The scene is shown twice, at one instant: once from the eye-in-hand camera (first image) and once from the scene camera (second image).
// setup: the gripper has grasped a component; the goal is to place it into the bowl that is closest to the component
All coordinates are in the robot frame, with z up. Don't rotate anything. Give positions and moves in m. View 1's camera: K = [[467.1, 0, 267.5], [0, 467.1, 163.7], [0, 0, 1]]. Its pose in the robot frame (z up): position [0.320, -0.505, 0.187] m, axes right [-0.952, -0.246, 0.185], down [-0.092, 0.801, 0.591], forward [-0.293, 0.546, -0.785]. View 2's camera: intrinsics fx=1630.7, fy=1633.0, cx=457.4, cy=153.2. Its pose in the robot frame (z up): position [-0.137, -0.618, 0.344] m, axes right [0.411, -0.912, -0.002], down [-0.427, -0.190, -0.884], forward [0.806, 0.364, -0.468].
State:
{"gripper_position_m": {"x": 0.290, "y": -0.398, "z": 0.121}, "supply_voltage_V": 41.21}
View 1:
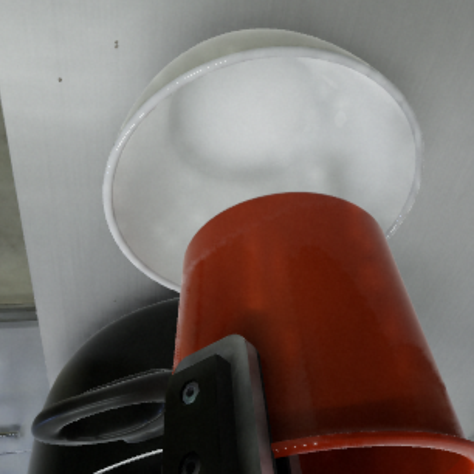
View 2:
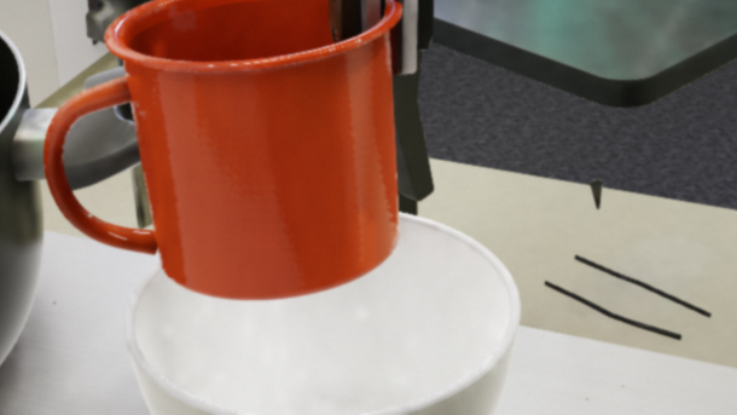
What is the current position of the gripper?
{"x": 0.290, "y": -0.398, "z": 0.121}
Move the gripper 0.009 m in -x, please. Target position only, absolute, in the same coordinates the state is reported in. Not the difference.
{"x": 0.281, "y": -0.398, "z": 0.121}
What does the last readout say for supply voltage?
41.21 V
